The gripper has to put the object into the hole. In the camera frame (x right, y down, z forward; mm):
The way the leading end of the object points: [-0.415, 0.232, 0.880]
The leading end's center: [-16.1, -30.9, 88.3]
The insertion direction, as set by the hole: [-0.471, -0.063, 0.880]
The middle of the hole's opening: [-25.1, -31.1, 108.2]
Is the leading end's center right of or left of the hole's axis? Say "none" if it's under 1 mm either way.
left

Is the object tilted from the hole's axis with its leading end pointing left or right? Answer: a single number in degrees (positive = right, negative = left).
2.2

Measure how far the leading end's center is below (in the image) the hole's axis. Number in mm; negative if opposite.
-1.2

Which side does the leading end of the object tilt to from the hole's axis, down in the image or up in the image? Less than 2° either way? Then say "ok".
down
